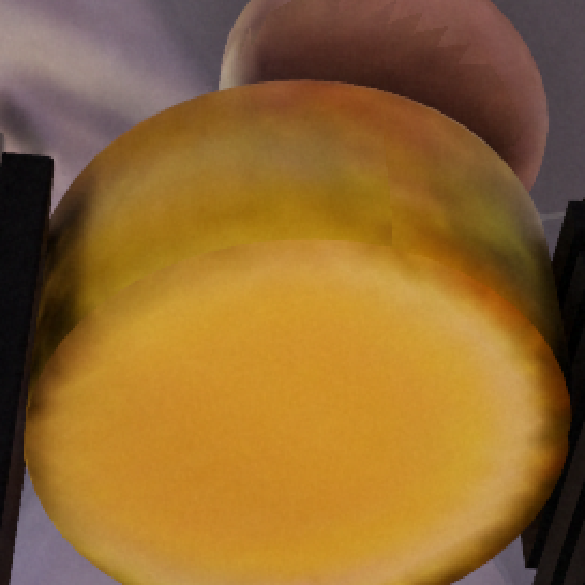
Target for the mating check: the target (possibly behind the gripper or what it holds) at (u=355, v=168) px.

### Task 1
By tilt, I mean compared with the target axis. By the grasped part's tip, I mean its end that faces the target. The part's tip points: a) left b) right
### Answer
a
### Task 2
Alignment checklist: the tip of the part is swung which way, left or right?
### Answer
left
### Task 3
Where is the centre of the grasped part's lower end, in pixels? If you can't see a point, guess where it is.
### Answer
(292,273)
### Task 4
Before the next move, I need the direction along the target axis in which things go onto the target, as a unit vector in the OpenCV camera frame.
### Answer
[0.30, -0.44, 0.84]
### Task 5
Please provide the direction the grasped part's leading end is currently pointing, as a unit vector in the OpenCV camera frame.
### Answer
[-0.02, -0.48, 0.88]
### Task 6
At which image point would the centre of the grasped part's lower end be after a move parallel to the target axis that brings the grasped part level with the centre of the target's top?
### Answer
(346,161)
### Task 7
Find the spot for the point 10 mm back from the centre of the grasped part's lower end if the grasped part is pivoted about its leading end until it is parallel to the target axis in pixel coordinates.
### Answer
(239,382)
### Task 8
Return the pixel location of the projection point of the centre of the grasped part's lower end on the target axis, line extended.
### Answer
(302,280)
